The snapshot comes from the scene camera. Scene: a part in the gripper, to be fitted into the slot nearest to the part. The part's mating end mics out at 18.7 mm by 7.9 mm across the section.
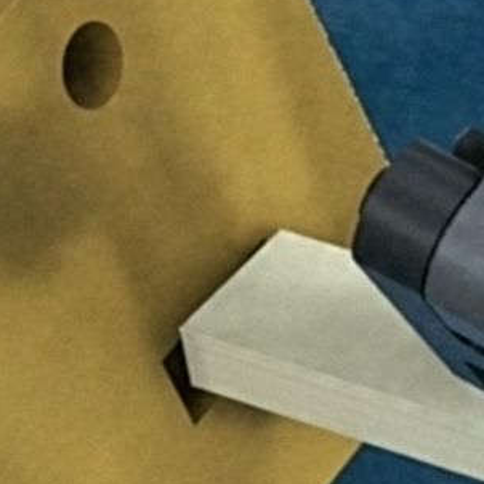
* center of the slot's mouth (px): (229, 331)
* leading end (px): (236, 306)
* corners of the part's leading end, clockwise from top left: (179, 327), (280, 229), (292, 286), (191, 385)
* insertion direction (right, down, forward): [-0.76, -0.07, 0.65]
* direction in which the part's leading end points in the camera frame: [-0.81, -0.22, 0.54]
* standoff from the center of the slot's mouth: 3 mm
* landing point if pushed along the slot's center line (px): (215, 304)
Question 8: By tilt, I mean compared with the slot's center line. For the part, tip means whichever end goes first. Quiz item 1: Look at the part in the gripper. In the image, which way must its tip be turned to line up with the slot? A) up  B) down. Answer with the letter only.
B
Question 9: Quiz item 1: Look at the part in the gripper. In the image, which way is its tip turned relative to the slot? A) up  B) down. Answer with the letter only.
A
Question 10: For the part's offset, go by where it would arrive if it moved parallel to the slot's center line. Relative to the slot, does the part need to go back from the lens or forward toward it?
Back from the lens, 3 mm.
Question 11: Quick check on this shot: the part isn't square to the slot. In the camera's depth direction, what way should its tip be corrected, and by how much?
Away from the camera, 8°
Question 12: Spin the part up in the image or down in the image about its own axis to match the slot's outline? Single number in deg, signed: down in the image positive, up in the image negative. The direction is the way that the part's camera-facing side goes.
+7
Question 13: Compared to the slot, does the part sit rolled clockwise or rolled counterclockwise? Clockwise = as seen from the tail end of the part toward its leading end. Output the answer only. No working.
clockwise
